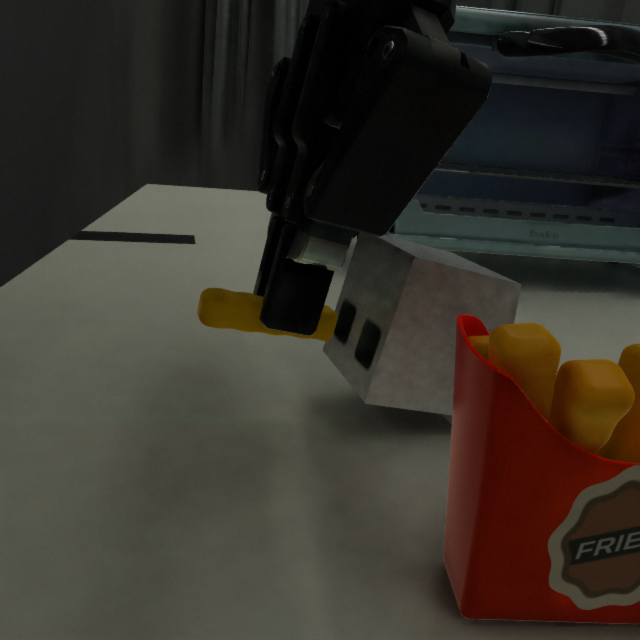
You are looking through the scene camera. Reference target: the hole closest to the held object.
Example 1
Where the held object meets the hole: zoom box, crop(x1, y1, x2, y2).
crop(240, 180, 440, 380)
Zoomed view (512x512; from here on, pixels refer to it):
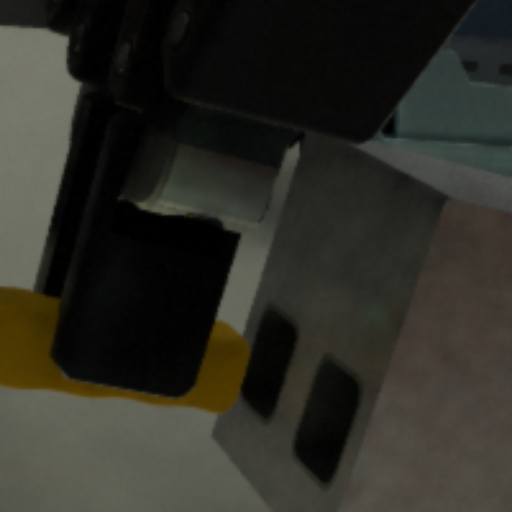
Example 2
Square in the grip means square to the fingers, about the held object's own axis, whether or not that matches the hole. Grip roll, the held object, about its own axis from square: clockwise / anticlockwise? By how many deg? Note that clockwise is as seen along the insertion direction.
clockwise, 2 deg
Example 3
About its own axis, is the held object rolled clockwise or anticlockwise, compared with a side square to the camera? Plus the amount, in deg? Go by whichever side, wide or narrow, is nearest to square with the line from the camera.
clockwise, 18 deg
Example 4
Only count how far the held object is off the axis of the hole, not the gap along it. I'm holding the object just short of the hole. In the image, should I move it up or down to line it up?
up
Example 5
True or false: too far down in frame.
True
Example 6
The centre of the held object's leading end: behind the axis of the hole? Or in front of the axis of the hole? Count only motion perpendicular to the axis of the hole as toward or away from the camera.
in front
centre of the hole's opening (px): (267, 362)
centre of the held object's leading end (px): (237, 369)
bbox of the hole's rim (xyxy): [238, 302, 299, 425]
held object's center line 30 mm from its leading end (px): (50, 342)
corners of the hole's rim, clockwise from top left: (266, 302), (299, 331), (268, 425), (238, 392)
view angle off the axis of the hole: 65 deg
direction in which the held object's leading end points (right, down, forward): [0.91, 0.13, 0.39]
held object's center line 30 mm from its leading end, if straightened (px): (51, 333)
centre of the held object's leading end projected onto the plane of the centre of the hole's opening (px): (284, 378)
